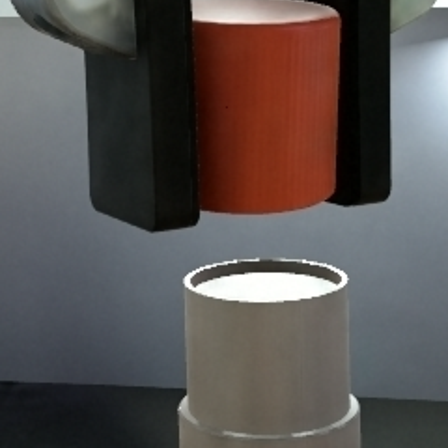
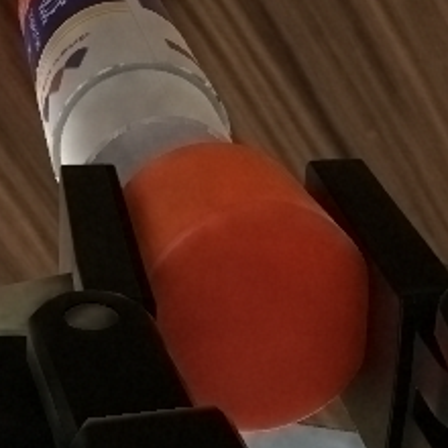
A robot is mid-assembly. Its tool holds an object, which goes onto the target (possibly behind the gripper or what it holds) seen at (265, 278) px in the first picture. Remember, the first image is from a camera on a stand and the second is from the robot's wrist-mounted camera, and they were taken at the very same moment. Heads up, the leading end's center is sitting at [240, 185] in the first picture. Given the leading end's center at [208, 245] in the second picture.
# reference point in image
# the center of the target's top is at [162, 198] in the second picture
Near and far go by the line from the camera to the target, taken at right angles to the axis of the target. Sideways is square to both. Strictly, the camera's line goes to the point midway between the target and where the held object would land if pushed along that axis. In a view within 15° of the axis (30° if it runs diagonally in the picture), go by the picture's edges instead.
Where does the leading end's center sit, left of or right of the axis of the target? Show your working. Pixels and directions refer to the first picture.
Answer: Leading end at [240, 185], target at [265, 278]
Gap along the axis ≈ 14.2 mm
Pushed straight on, it lands at [243, 281]
Its miss has a component of 22.3 px left
Scale that way ≈ 6.91 px/mm
Offset = 22.3 / 6.91 = 3.2 mm
Final answer: Left
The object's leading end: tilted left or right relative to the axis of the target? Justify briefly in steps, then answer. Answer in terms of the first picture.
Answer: Leading end at [240, 185]
20 mm back along its center line: [243, 48]
If it were straight, that would be at [236, 46]
The difference has a component of 7.3 px right
At about 7.16 px/mm, that's 7.3 / 7.16 = 1.0 mm
Its rear end leans asin(1.0 / 20) = 3° that way, so its leading end points left
Final answer: Left
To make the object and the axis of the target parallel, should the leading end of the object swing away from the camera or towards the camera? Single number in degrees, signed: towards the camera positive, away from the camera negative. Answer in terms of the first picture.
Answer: 6
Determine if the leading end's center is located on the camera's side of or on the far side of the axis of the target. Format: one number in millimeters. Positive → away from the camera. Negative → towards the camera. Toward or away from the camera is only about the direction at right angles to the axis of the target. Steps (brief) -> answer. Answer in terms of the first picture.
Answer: The first picture: leading end at [240, 185], target at [265, 278]
The second picture: leading end at [208, 245], target at [162, 198]
Let g be the gap along the axis, d the offset away from the first picture's camera, and s the offset to the right in the first picture
s ≈ -3.2 mm
In the first picture it looks 13.3 mm out along the axis: 0.97 g + 0.26 d = 13.3
In the second picture it looks 3.2 mm across the axis (right is positive): -0.79 d - 0.61 s = 3.2
Solving: g = 14.1 mm, d = -1.6 mm
Final answer: -1.6
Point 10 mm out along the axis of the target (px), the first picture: [263, 211]
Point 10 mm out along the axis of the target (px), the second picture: [174, 230]
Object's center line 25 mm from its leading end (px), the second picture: [256, 320]
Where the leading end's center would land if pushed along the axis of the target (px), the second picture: [188, 200]
